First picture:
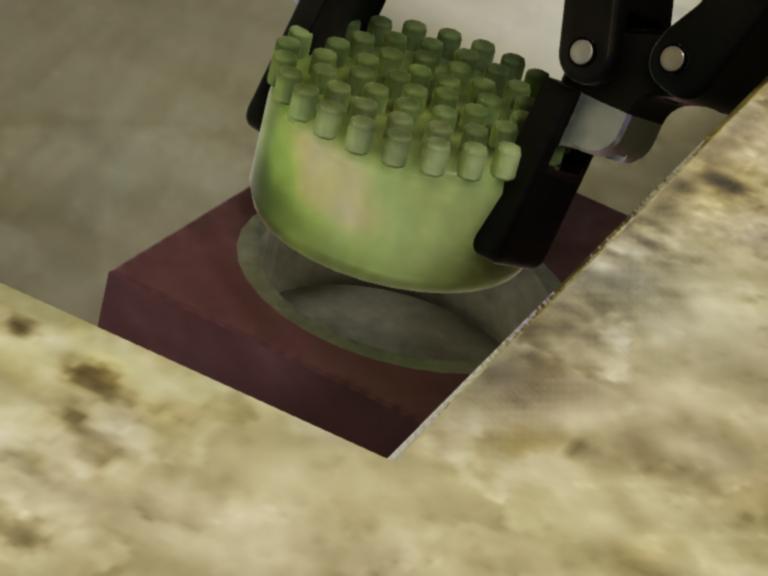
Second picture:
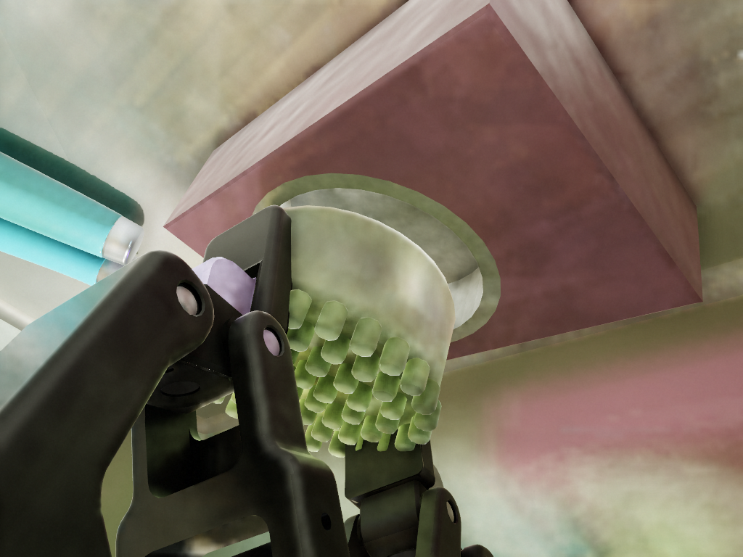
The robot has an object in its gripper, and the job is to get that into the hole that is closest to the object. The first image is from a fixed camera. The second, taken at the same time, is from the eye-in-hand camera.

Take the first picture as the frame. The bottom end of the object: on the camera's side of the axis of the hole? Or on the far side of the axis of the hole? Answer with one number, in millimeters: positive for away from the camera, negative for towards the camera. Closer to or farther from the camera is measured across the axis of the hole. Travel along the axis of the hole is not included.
2.3
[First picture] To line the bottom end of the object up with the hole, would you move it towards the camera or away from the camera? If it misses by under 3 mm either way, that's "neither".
neither
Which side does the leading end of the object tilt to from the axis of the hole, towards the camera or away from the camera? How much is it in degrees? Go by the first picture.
Towards, 1°
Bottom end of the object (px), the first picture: x=389, y=228
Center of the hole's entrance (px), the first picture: x=406, y=278
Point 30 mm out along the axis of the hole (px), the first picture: x=440, y=153
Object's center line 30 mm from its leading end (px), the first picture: x=421, y=99
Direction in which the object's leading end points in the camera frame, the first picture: [-0.22, 0.86, 0.45]
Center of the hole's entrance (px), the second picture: x=370, y=272
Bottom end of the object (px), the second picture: x=344, y=284
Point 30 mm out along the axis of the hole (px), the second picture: x=337, y=363
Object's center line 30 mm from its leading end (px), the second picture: x=307, y=379
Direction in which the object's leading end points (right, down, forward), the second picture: [0.26, -0.74, 0.61]
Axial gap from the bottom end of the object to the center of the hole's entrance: 9.1 mm
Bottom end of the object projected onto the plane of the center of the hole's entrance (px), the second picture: x=354, y=258
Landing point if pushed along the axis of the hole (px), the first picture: x=379, y=266
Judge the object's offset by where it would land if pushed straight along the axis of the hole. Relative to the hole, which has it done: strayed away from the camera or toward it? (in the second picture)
toward
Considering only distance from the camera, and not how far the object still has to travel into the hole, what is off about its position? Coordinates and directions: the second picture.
It is too close to the camera
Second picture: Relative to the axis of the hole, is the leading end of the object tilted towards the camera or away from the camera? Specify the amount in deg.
Away, 2°
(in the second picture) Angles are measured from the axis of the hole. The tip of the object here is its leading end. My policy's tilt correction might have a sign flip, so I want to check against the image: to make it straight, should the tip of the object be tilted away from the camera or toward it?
The tip should be tilted toward the camera.
